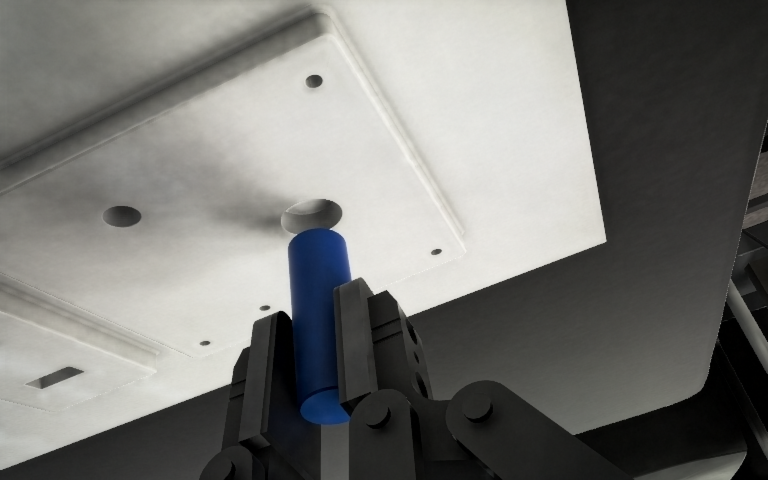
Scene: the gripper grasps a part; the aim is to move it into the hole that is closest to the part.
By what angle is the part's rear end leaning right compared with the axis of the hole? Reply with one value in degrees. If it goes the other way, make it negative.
-4
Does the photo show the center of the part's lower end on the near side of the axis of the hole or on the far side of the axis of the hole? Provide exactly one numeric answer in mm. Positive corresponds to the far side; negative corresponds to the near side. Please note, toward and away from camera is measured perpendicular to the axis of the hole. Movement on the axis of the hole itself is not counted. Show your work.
Leading end at [317, 248], hole at [311, 218]
Gap along the axis ≈ 9.8 mm
Pushed straight in, it lands at [311, 218]
Its miss has a component of 0.8 px to the far side
Scale that way ≈ 2.0 px/mm
Offset = 0.8 / 2.0 = 0.4 mm
Answer: 0.4
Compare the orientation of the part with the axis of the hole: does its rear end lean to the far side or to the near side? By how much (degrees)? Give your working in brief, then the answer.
If it were straight, the part would be seen about 58° from end-on
It's seen about 46° from end-on
Its rear end leans 58 - 46 = 12° to the near side, so its leading end points to the far side
Answer: 12° to the near side
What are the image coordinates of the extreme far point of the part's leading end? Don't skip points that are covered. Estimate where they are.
[320, 267]
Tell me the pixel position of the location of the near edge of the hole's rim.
[308, 200]
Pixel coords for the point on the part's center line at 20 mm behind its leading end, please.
[323, 304]
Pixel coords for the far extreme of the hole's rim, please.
[315, 234]
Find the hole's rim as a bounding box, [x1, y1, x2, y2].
[281, 199, 342, 235]
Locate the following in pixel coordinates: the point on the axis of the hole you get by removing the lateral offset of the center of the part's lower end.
[317, 247]
